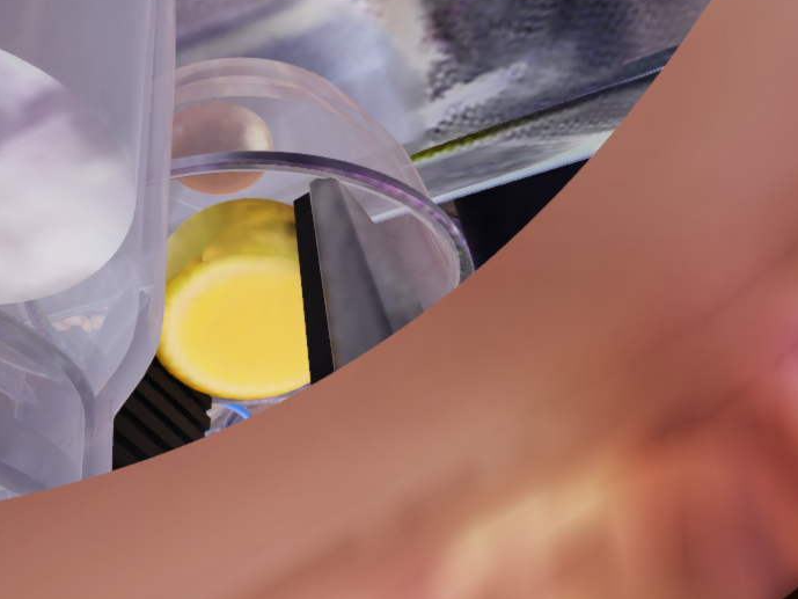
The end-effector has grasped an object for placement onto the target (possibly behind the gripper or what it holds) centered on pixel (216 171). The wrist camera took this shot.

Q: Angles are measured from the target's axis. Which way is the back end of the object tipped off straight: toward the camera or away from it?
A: The back end is tipped toward the camera.
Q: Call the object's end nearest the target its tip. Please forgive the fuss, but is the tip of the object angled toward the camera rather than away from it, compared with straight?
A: No
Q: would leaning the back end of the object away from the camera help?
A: yes
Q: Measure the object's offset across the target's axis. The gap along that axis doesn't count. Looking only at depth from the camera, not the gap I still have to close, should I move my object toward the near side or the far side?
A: Toward the far side.
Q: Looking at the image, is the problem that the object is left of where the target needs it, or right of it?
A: It's right of it.
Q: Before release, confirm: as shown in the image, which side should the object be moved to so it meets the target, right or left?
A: Left
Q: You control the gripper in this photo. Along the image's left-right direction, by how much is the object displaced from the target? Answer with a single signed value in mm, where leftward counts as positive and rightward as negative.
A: -5.5 mm
